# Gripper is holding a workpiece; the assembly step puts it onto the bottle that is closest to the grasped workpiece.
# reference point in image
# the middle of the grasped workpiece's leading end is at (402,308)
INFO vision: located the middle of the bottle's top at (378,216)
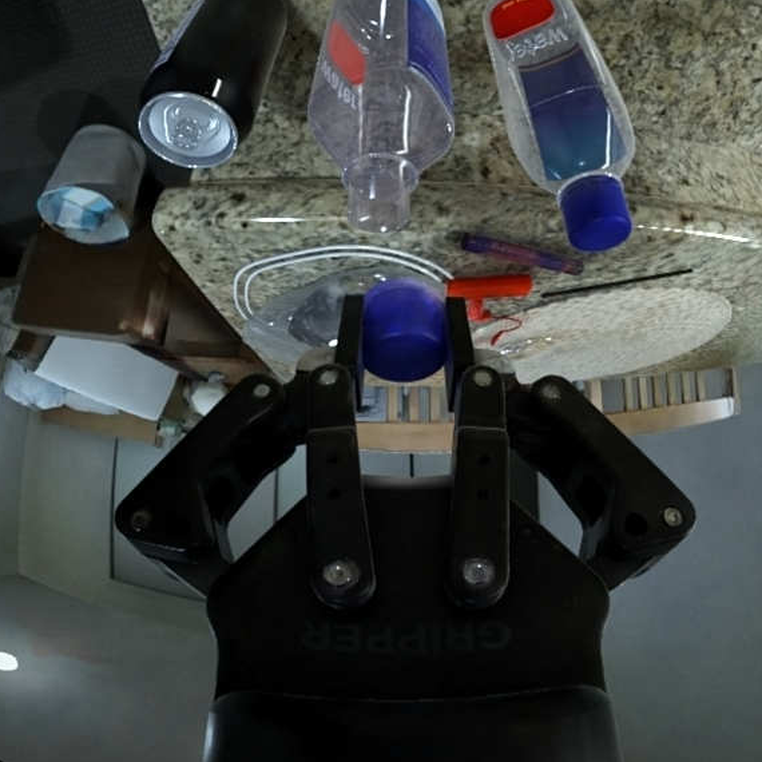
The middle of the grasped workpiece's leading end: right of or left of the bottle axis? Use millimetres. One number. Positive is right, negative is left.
10

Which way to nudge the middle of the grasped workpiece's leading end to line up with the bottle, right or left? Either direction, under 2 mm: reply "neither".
left

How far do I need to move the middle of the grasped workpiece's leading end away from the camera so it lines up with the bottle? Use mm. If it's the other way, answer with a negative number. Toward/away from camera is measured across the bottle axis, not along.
-1

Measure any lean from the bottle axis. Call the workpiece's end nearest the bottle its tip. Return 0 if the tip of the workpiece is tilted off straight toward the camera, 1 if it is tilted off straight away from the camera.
1

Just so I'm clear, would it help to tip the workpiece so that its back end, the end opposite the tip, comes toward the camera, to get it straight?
No

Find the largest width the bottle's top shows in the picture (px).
63

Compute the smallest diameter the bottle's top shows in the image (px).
35

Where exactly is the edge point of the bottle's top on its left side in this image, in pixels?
(346,216)

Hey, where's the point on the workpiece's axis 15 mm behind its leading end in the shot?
(403,341)

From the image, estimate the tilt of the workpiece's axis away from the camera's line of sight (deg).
47

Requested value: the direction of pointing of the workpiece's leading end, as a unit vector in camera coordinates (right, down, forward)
[-0.02, -0.67, 0.74]

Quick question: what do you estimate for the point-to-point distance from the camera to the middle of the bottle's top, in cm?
17.8 cm

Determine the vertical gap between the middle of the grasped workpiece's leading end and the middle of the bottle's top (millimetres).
39

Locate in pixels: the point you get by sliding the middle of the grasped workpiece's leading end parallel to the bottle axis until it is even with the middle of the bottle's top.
(402,218)
